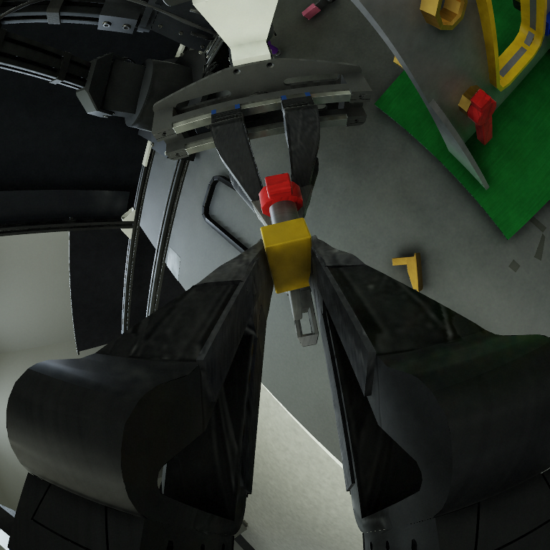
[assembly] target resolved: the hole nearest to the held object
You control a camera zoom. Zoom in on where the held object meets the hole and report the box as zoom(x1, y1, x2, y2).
zoom(240, 250, 340, 350)
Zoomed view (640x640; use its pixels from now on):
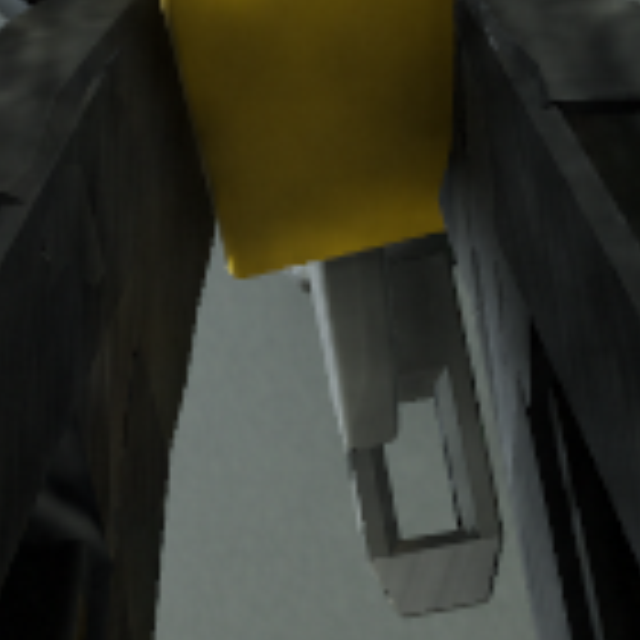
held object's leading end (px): [367, 421]
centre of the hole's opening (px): [418, 460]
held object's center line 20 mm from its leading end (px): [342, 251]
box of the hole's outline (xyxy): [368, 376, 468, 544]
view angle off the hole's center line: 5°
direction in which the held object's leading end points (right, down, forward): [0.13, 0.57, 0.81]
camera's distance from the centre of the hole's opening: 11.4 cm
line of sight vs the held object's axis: 27°
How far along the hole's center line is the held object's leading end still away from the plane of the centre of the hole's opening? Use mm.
Unclear when looking along the axis: roughly 1 to 13 mm. A side view would help.
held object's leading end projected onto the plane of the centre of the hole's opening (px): [368, 427]
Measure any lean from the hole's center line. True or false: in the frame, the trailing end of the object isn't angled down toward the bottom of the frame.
True
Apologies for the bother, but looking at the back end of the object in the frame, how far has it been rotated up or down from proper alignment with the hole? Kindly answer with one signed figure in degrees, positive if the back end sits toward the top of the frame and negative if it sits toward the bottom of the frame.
+20°
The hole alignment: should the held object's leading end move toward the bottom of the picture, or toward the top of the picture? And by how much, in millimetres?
down, 2.2 mm
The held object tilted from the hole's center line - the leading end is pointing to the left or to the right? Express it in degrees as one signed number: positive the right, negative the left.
2
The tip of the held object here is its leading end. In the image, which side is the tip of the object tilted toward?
Right
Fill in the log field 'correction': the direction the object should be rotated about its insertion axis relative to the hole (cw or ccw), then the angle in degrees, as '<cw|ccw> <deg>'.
cw 4
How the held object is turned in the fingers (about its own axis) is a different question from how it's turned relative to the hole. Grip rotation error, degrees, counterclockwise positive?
+11°
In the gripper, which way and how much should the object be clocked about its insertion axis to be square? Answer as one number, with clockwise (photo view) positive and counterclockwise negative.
11°
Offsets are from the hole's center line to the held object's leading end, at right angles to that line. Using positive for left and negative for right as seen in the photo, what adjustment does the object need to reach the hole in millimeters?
-3.2 mm
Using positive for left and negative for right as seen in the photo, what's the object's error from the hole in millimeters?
+3.2 mm
